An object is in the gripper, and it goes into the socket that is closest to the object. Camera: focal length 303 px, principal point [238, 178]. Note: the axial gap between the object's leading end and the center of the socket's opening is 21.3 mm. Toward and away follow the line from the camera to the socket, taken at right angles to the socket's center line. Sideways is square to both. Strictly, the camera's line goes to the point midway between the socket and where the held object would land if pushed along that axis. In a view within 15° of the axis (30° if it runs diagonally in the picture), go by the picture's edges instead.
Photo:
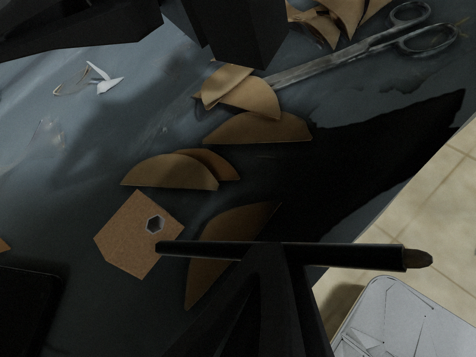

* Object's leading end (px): [160, 247]
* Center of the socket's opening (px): [155, 224]
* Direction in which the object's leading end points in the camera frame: [-0.75, 0.12, 0.65]
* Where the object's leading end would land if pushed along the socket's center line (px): [147, 233]
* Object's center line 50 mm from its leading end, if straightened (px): [201, 292]
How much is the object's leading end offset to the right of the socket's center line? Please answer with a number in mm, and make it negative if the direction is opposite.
-7.7
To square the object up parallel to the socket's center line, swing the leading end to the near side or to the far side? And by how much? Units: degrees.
Near side, 8 degrees
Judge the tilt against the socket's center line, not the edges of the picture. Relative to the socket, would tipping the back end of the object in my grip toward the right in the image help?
No
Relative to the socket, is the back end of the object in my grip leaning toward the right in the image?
Yes
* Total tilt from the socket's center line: 25 degrees
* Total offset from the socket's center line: 7.8 mm
